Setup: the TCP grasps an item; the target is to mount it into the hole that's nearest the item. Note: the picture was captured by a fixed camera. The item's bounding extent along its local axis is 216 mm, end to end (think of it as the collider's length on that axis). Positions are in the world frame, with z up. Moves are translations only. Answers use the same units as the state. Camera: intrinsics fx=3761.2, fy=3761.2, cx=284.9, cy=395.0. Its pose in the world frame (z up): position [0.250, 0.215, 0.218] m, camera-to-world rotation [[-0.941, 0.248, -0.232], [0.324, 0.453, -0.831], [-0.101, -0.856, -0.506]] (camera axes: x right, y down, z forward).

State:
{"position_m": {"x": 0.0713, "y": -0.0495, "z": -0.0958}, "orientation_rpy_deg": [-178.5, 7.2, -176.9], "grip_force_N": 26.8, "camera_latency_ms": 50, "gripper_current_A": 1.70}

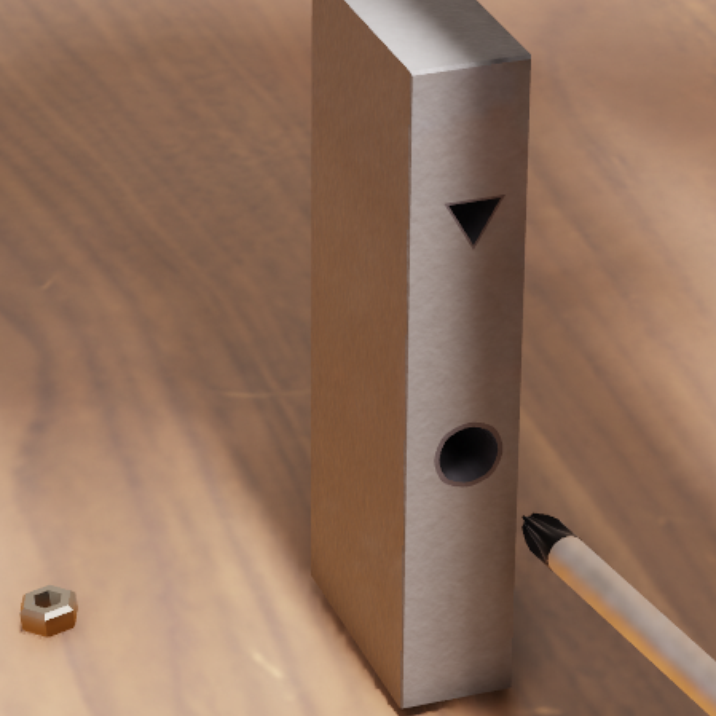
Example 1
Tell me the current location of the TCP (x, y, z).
{"x": 0.0713, "y": -0.0495, "z": -0.0958}
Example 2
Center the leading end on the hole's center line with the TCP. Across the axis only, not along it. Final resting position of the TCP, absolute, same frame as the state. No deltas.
{"x": 0.0763, "y": -0.0495, "z": -0.0883}
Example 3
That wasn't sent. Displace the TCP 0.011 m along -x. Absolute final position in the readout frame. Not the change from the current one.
{"x": 0.0603, "y": -0.0495, "z": -0.0958}
